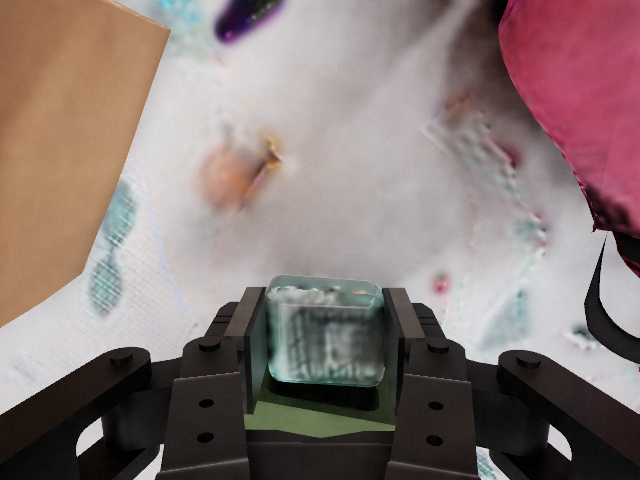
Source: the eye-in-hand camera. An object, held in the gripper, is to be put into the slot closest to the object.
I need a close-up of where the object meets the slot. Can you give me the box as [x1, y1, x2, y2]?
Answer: [220, 250, 450, 480]
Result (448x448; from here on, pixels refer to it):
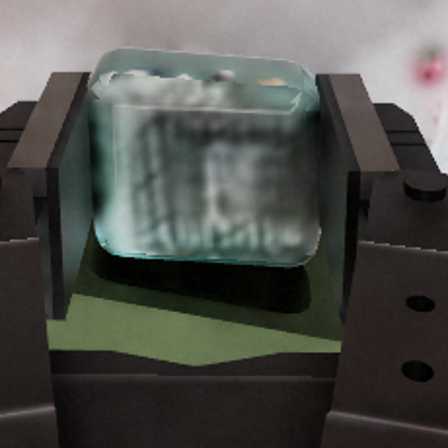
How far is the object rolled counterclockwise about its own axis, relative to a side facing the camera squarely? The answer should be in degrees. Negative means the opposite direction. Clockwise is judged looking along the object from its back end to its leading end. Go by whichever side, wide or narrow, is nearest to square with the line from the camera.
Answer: 1
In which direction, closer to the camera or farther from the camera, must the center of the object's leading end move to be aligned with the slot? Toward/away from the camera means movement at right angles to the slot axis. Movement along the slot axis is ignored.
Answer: farther
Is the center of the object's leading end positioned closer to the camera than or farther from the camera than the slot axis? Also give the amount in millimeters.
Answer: closer, 4 mm
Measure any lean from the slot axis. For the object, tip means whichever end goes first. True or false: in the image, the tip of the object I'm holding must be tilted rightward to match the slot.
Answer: False
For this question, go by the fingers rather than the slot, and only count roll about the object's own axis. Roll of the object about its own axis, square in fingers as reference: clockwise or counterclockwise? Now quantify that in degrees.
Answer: 0°
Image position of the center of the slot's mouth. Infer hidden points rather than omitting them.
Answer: [200, 267]
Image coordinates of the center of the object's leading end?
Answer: [205, 245]
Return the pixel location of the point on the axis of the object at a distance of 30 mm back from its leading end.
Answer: [216, 73]
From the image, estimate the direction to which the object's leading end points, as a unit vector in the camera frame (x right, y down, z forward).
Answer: [-0.06, 0.96, 0.26]
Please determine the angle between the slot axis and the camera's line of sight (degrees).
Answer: 59°
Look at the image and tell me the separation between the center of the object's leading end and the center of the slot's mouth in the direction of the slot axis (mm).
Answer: 7 mm
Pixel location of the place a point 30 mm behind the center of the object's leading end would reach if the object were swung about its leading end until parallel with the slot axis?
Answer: [239, 76]
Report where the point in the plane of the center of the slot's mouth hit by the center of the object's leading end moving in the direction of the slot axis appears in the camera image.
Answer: [198, 281]
